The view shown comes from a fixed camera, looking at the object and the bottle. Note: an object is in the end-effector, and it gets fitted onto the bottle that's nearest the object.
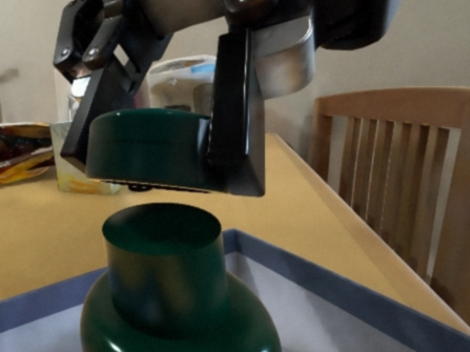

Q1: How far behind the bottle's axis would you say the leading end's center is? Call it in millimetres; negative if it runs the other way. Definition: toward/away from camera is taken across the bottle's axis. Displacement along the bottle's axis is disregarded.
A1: 4.6
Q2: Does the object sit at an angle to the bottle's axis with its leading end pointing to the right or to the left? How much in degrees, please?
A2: left, 10°
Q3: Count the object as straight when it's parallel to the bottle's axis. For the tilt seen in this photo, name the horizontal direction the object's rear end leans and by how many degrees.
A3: Right, 10°
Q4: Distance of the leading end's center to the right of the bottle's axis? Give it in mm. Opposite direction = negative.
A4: -0.2
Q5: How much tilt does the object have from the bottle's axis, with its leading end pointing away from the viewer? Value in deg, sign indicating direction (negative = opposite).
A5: -19
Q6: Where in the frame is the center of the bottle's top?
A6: (158, 223)
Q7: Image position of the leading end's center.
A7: (152, 186)
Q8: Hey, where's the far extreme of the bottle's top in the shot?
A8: (155, 202)
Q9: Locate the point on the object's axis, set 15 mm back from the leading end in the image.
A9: (155, 136)
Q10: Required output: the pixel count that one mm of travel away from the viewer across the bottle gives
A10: 1.6
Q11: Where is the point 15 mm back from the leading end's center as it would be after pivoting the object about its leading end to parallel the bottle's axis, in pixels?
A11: (146, 135)
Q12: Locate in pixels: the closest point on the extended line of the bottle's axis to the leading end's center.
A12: (154, 192)
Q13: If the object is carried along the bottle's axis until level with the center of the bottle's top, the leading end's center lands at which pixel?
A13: (156, 216)
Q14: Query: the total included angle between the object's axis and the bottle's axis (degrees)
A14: 22°
